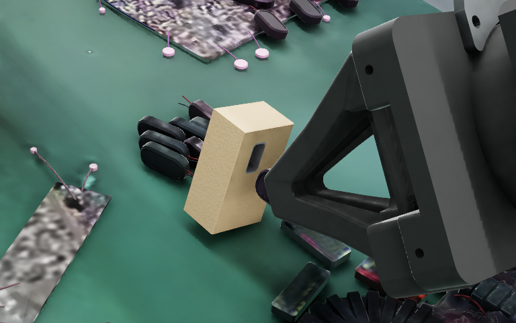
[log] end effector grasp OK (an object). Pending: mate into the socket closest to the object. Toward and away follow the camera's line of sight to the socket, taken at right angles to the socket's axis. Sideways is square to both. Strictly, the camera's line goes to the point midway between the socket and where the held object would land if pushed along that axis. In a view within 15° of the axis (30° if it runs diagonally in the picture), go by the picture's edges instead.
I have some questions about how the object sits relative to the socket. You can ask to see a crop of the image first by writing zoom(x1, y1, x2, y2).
zoom(180, 130, 280, 230)
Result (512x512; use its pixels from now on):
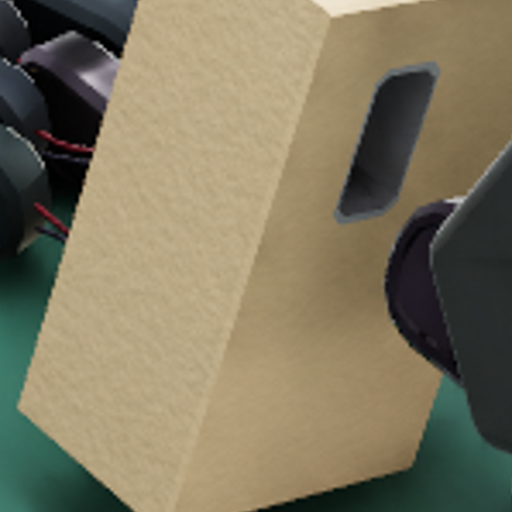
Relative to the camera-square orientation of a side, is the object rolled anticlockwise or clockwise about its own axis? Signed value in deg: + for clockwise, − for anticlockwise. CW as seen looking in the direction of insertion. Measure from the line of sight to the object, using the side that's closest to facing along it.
-26.2
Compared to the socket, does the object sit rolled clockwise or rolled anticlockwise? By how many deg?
7.6° clockwise
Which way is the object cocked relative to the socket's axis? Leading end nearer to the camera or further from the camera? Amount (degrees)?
0.0°
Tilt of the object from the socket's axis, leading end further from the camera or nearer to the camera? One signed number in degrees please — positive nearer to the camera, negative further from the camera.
0.0
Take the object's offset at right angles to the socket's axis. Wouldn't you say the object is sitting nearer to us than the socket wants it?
Yes
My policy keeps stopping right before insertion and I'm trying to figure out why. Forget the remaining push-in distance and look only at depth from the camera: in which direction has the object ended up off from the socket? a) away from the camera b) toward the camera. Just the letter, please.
b
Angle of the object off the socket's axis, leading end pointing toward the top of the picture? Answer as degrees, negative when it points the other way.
-0.2
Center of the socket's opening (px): (386, 143)
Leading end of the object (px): (410, 241)
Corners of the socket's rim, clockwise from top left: (380, 78), (439, 66), (393, 206), (334, 219)
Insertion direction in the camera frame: [-0.66, -0.51, 0.55]
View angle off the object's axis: 57.3°
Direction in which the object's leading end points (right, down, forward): [-0.66, -0.51, 0.55]
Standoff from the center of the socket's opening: 9 mm
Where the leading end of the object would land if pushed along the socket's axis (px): (327, 175)
